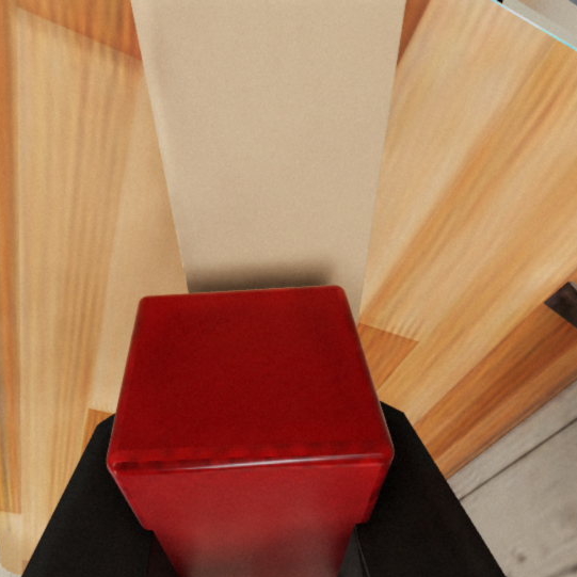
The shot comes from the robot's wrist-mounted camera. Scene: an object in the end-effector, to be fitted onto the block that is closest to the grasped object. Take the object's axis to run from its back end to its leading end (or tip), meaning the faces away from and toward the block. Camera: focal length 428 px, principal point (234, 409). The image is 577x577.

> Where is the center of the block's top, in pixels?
(274, 253)

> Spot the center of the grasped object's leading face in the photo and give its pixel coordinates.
(250, 415)

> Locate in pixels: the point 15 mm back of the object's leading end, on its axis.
(253, 481)

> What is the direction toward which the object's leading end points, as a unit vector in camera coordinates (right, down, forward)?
[-0.01, -0.78, 0.63]

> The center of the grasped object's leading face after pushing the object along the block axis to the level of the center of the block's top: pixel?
(249, 396)

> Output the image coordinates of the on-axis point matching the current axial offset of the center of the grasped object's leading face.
(276, 271)

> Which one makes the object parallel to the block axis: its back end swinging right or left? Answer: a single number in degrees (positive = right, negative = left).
+0.5

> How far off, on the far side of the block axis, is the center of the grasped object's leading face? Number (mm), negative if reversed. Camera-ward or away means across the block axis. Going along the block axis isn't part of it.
+31.0

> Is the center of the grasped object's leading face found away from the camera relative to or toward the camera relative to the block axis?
Away

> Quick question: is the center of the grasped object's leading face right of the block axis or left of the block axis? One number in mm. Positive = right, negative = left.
-6.3

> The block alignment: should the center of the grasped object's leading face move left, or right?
Right

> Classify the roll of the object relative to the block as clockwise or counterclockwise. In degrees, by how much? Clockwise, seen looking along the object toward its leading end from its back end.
Clockwise, 0.6°

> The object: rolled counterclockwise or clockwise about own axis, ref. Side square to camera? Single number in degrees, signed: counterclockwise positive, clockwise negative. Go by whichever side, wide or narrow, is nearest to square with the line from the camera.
+1.5

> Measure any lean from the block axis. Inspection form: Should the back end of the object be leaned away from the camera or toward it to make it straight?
The back end should be leaned 3.3° toward the camera.

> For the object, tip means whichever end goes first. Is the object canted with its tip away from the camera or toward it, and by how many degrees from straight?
Tip toward the camera, 3.3°
